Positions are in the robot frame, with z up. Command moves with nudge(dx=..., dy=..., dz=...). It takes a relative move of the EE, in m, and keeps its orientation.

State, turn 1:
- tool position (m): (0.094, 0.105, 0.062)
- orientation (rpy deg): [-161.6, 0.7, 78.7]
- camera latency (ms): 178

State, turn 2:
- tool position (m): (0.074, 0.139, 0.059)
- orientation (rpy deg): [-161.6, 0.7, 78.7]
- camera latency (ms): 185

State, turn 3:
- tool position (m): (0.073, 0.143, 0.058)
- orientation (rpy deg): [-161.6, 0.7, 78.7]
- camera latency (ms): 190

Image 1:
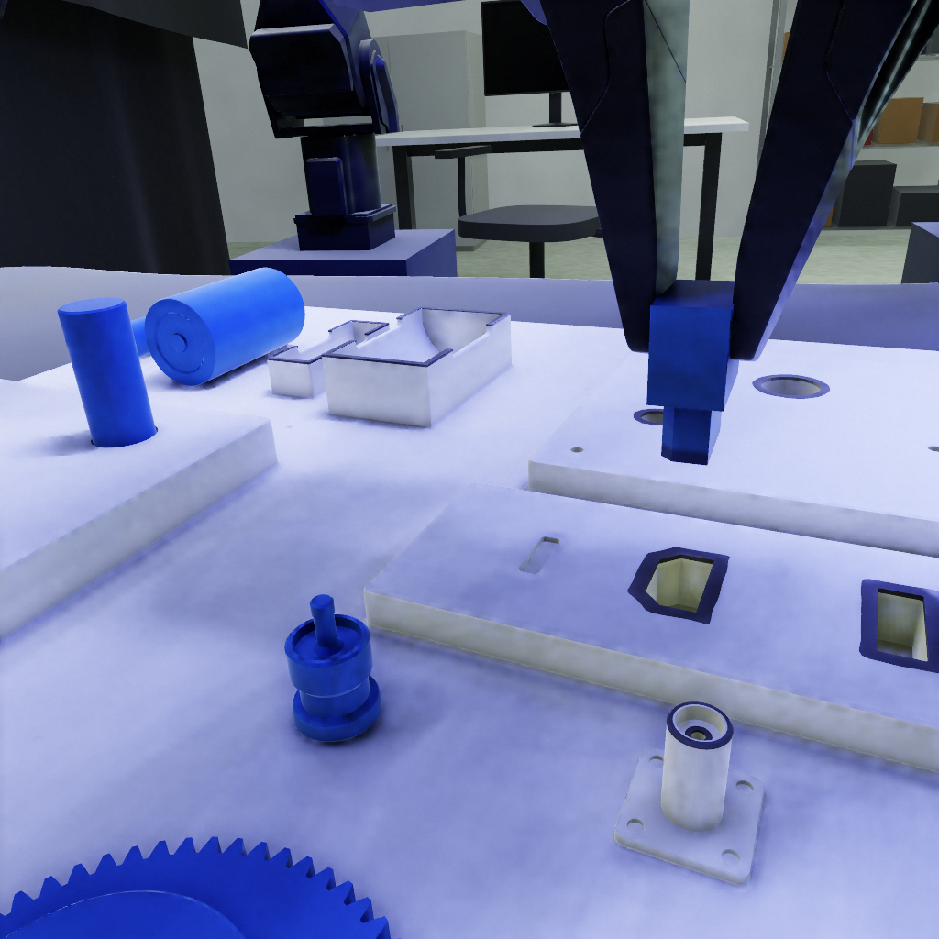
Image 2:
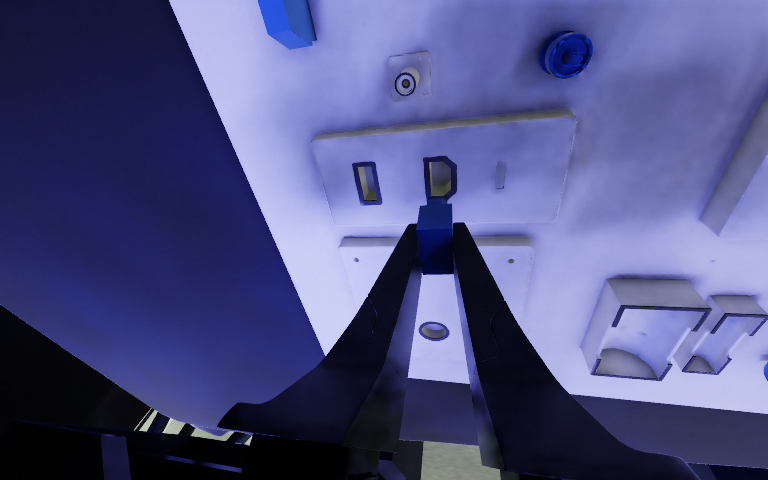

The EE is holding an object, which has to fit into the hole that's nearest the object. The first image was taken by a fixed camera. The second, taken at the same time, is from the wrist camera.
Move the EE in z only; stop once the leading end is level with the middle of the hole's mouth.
nudge(dx=0.000, dy=0.000, dz=-0.026)
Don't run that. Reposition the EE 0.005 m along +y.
nudge(dx=0.000, dy=0.005, dz=0.000)
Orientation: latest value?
[-161.6, 0.7, 78.7]
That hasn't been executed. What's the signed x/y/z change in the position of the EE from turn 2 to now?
(-0.001, 0.004, -0.001)
